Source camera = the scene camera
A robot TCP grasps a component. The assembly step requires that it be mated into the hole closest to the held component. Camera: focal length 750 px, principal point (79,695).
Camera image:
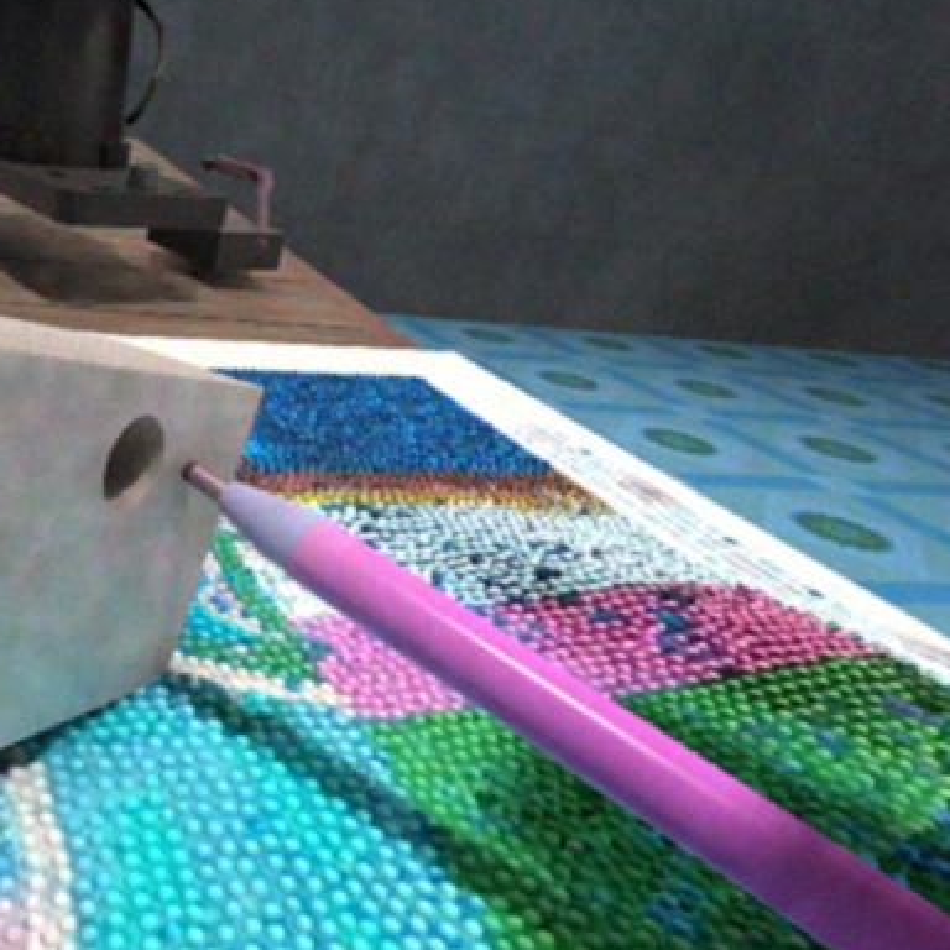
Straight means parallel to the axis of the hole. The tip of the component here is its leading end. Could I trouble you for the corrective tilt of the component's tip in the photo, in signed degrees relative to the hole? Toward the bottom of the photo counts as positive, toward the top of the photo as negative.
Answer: +10°
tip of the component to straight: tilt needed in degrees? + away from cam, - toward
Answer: +4°
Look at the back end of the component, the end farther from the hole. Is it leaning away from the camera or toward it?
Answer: Away
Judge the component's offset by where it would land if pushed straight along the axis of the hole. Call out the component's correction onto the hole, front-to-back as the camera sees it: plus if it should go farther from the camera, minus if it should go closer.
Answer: -10.1 mm
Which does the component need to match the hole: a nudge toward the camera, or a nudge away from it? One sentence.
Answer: It needs a nudge toward the camera.
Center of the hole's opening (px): (134,465)
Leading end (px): (186,468)
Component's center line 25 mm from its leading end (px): (371,590)
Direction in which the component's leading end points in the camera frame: [-0.72, -0.61, 0.34]
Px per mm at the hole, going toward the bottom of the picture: 10.0
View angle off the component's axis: 66°
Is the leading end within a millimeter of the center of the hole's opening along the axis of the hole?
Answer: Yes
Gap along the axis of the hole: 0.5 mm
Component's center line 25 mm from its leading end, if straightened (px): (391,551)
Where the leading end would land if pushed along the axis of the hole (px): (183,467)
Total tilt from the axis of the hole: 11°
